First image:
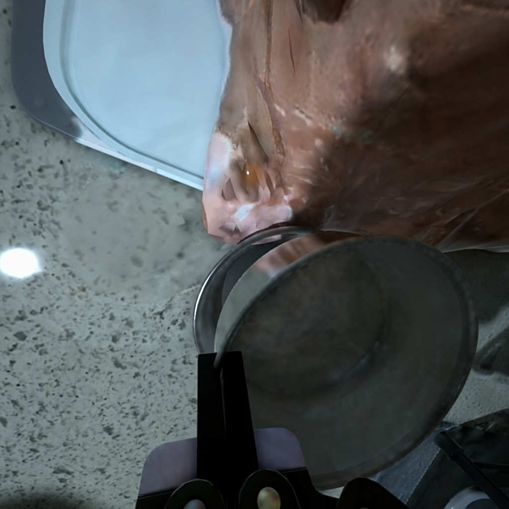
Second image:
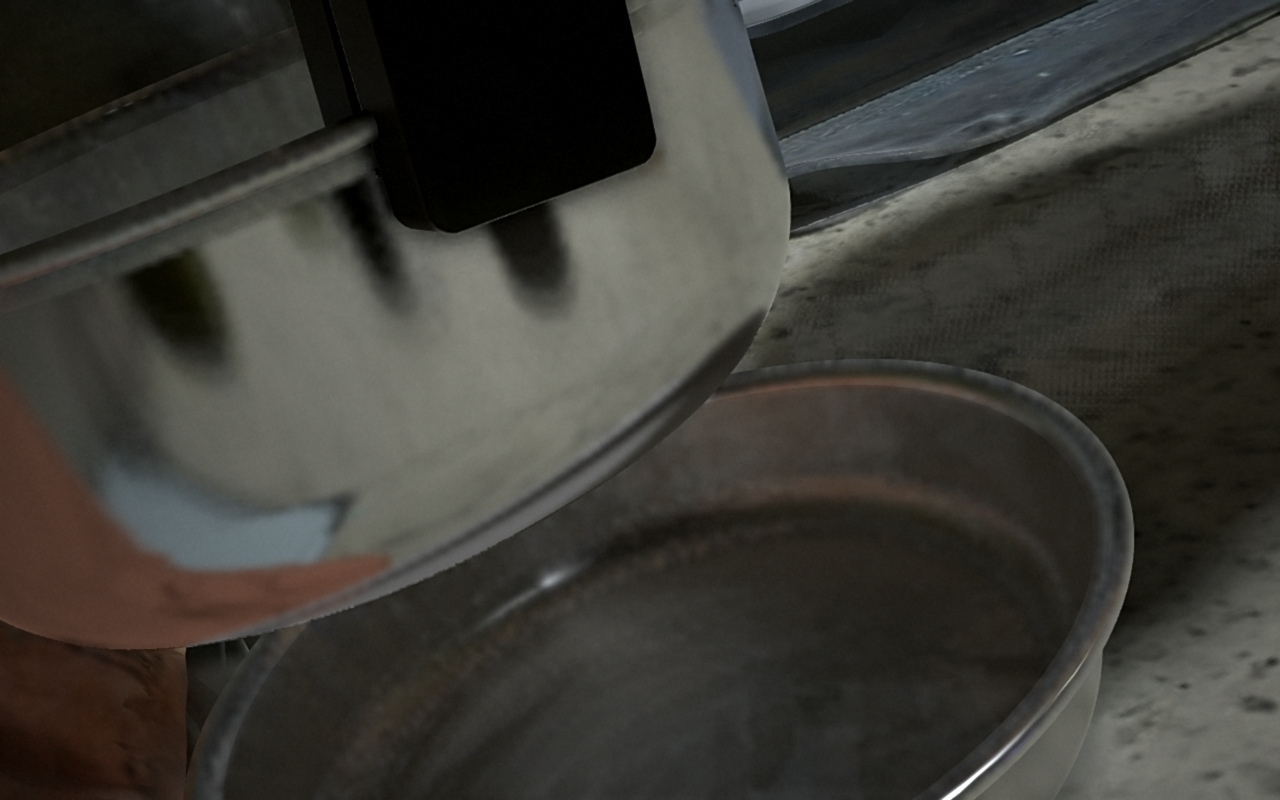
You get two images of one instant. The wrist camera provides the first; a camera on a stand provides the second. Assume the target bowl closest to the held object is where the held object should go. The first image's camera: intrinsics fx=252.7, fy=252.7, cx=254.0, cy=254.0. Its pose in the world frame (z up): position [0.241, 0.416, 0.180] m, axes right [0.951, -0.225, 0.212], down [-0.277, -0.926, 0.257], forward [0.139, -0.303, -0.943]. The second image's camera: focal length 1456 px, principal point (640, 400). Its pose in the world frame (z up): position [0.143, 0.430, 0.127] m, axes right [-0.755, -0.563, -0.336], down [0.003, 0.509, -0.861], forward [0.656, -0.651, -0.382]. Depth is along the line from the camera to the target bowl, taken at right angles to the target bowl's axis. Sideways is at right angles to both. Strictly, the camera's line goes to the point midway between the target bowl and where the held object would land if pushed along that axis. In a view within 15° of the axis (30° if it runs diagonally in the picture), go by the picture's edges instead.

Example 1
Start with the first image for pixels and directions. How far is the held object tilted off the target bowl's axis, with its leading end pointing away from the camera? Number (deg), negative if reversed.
-0.4

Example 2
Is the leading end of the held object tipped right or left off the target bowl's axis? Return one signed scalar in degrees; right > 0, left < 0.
-0.5

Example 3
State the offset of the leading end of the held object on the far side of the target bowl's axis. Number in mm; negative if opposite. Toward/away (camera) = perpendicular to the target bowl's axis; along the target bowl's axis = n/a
-19.7

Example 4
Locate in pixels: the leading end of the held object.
(310, 323)

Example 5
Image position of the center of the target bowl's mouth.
(289, 319)

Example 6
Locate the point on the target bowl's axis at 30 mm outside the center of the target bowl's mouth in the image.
(306, 345)

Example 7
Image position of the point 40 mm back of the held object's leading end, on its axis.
(354, 376)

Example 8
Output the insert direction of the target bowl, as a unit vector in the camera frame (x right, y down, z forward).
[-0.21, -0.26, 0.94]

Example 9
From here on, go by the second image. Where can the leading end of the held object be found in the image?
(405, 420)

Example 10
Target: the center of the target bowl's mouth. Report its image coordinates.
(633, 591)

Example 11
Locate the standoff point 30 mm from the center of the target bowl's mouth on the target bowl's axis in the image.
(556, 405)

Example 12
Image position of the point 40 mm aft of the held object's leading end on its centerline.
(258, 105)

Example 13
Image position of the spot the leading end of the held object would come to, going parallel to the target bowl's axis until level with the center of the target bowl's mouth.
(530, 689)

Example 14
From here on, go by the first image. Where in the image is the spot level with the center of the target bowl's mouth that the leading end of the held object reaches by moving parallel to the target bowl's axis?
(285, 292)
